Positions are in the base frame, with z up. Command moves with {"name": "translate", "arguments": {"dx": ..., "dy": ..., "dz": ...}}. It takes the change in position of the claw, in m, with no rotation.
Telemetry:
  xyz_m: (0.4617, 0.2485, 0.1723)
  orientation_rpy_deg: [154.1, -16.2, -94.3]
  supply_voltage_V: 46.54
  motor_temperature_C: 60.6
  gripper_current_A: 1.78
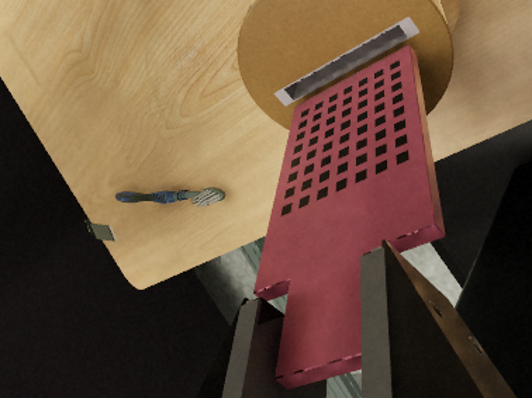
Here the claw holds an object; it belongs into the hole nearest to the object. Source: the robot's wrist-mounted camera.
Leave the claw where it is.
{"name": "translate", "arguments": {"dx": 0.0000, "dy": 0.0000, "dz": 0.0000}}
